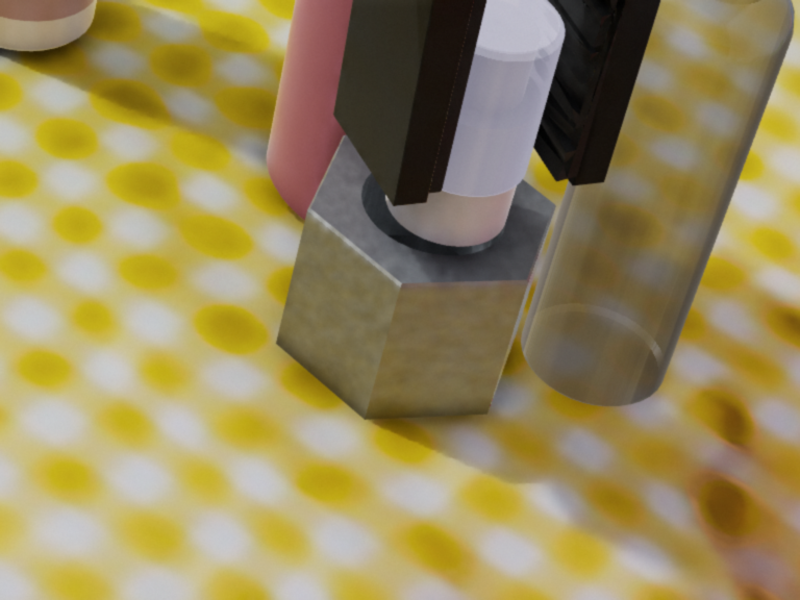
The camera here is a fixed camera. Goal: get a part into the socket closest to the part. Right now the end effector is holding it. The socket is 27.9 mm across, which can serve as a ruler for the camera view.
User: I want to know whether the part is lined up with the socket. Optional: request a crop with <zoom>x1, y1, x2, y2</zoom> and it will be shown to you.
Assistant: <zoom>260, 0, 700, 440</zoom>
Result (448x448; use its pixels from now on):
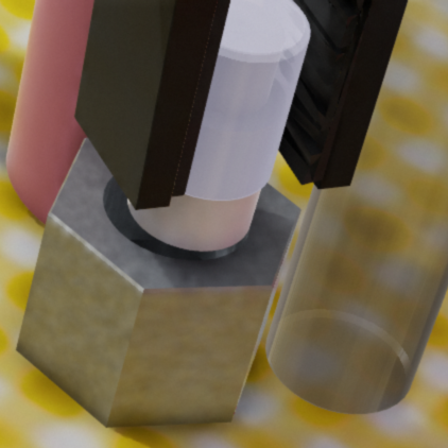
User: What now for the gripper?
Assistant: Move the part 2.1 mm to the left and 2.5 mm further from the camera. Then slide it straight in.
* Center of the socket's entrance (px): (177, 210)
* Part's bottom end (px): (189, 208)
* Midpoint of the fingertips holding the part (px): (213, 146)
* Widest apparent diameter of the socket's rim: 152 px
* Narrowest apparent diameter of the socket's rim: 94 px
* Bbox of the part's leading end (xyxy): [127, 167, 250, 250]
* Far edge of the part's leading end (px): (199, 171)
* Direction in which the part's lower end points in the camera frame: [-0.20, 0.73, 0.66]
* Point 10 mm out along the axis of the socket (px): (188, 168)
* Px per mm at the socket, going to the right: 5.4
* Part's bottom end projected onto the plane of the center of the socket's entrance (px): (185, 221)
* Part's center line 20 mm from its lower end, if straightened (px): (212, 124)
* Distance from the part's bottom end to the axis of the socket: 3.3 mm
